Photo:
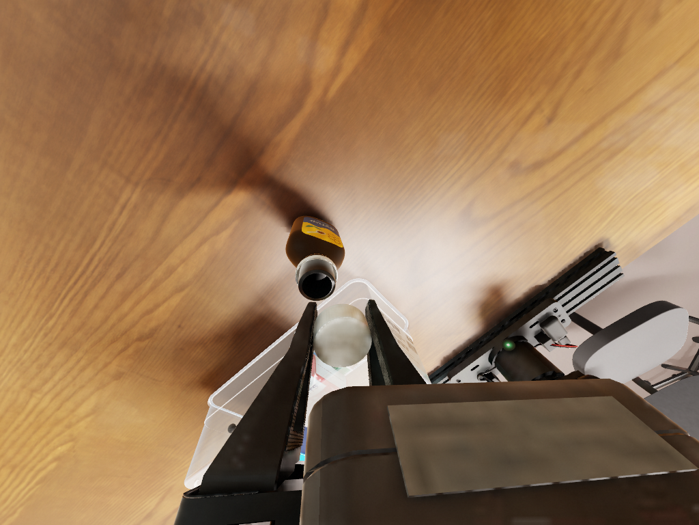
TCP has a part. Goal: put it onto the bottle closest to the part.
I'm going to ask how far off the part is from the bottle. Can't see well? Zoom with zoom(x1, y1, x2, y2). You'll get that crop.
zoom(280, 260, 400, 380)
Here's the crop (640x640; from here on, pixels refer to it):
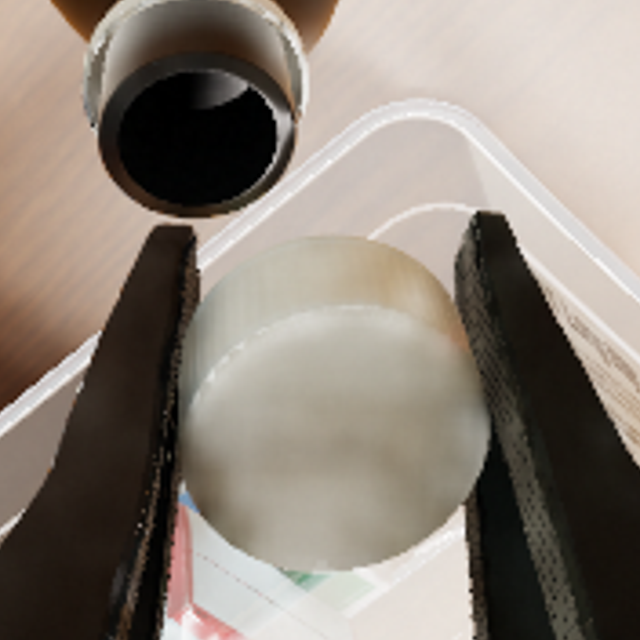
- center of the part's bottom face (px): (324, 365)
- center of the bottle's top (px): (198, 140)
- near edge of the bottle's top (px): (187, 51)
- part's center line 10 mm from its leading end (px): (334, 422)
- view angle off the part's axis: 32 degrees
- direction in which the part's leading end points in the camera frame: [-0.13, -0.26, 0.96]
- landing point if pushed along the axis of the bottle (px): (297, 197)
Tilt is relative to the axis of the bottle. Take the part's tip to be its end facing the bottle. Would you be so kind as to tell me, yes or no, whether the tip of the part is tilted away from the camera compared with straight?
Yes
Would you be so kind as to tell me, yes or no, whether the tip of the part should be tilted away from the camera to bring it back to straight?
No
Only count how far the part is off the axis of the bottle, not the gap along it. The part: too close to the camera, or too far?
Too far
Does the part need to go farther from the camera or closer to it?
Closer to the camera, by 10 mm.
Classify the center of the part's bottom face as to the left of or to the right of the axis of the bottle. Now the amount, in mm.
right, 12 mm
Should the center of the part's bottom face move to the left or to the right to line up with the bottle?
left
